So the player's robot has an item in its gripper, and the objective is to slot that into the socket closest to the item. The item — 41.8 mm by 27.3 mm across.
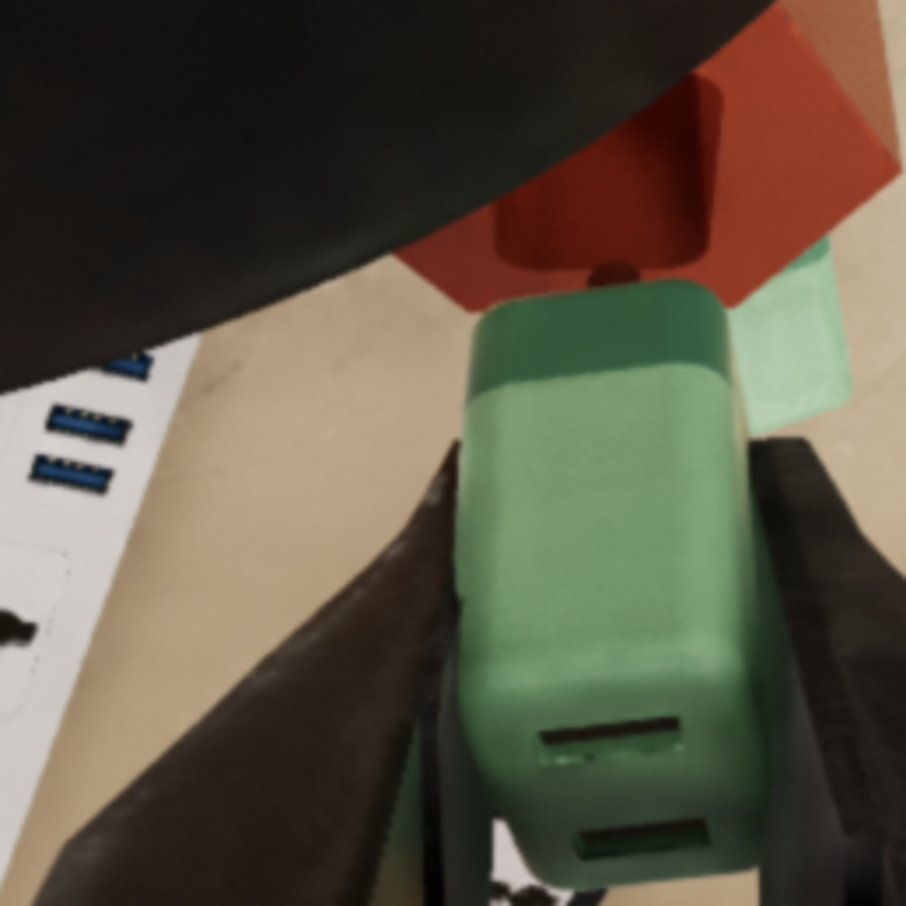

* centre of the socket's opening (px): (602, 179)
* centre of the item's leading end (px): (623, 302)
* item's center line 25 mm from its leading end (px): (624, 469)
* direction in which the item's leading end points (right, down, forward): [-0.04, -0.65, 0.76]
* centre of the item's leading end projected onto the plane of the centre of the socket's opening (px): (620, 195)
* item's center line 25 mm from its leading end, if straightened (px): (627, 498)
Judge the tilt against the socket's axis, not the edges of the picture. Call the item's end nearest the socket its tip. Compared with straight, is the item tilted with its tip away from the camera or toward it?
It's tilted with its tip away from the camera.
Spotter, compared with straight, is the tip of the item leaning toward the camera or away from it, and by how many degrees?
Away from the camera, 14°
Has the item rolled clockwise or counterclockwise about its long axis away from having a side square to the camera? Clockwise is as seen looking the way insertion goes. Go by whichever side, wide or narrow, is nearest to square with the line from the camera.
counterclockwise
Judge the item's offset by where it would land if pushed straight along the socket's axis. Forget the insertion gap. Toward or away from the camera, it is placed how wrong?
Too far away from the camera
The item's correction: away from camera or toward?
Toward the camera.
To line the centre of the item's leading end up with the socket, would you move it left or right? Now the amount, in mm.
2.2 mm left
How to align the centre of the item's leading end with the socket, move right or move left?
left
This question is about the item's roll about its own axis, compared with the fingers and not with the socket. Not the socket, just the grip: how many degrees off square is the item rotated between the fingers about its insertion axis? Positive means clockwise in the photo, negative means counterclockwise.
-9°
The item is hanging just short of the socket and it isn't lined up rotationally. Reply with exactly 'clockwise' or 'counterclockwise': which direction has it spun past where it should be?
counterclockwise
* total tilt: 14°
